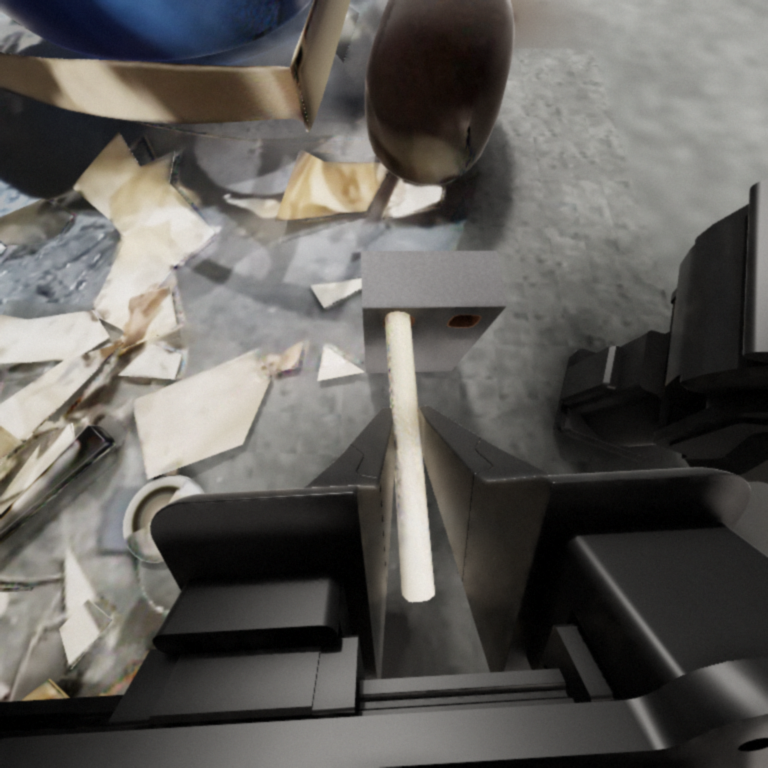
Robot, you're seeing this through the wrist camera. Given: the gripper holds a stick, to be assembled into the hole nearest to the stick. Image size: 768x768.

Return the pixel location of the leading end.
(397, 315)
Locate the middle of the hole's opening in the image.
(398, 322)
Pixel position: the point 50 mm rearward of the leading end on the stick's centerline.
(405, 424)
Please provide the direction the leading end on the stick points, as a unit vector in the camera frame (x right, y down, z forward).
[-0.05, -0.96, 0.27]
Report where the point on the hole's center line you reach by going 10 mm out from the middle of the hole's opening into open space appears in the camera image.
(399, 341)
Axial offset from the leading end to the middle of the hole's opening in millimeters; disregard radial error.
0.1 mm
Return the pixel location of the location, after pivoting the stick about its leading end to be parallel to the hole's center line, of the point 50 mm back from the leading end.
(403, 424)
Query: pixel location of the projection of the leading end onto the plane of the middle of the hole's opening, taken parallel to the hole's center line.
(397, 315)
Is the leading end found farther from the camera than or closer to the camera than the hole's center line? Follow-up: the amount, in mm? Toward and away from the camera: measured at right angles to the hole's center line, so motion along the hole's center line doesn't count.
closer, 6.8 mm
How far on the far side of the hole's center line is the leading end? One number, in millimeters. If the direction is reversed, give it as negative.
-6.8
